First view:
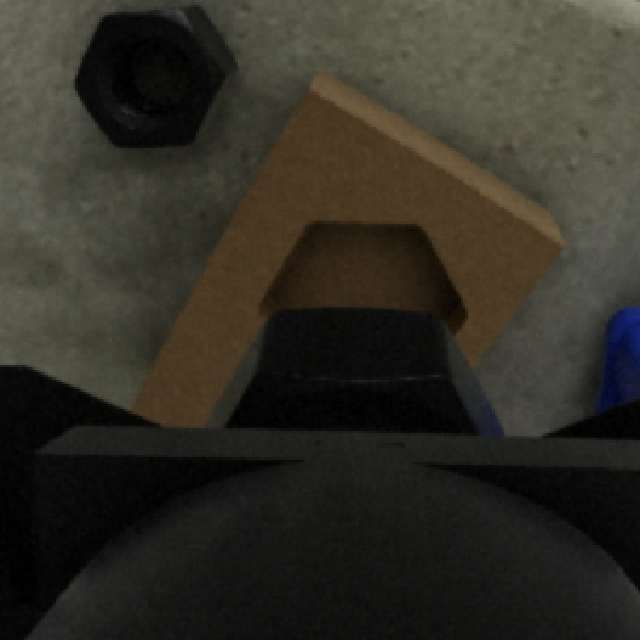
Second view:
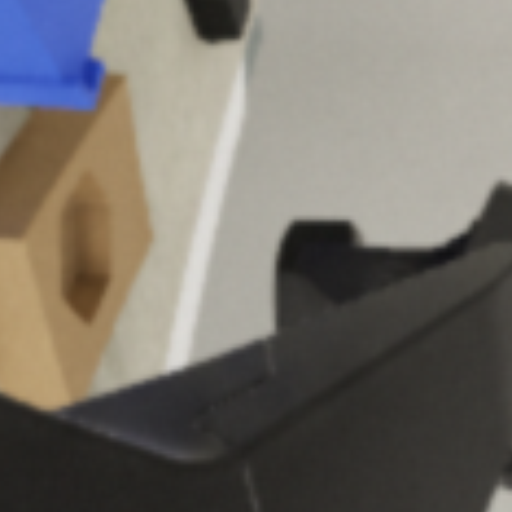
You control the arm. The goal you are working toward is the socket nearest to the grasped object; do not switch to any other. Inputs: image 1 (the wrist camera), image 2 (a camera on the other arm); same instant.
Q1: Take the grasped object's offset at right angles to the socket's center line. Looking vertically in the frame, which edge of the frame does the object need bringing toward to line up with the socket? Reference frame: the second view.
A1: The top edge
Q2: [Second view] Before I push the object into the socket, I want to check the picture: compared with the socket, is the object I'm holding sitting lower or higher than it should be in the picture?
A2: lower
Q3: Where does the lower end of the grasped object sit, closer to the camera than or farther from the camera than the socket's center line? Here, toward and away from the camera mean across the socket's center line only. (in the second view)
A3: Closer
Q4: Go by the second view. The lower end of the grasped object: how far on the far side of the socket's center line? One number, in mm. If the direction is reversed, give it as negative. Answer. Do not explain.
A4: -7.4
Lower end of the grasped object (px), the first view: (354, 425)
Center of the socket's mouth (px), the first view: (362, 311)
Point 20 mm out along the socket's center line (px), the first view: (359, 339)
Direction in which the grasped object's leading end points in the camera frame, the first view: [-0.02, -0.58, 0.82]
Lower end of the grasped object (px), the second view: (288, 297)
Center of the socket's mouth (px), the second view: (87, 247)
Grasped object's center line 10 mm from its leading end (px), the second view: (312, 297)
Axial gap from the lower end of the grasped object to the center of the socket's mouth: 92.9 mm
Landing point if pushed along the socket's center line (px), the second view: (79, 281)
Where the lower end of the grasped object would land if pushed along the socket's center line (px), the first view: (370, 264)
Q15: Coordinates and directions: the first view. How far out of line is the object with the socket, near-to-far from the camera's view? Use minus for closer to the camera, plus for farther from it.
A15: -15.6 mm
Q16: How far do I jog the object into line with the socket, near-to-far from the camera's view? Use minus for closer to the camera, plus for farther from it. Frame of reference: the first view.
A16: +15.6 mm
